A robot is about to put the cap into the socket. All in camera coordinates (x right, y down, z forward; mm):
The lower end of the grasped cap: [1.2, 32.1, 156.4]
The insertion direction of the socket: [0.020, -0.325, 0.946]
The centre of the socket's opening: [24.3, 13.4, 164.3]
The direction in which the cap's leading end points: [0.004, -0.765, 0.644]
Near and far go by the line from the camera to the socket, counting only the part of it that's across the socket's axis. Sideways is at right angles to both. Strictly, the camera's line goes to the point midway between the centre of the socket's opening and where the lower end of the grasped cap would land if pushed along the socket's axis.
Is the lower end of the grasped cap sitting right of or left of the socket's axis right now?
Left
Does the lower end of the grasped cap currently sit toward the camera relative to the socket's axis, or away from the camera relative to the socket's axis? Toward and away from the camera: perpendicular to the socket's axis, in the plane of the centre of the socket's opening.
Away
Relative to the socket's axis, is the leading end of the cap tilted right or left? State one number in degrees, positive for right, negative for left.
3
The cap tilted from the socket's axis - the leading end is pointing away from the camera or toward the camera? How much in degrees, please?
Toward, 31 degrees
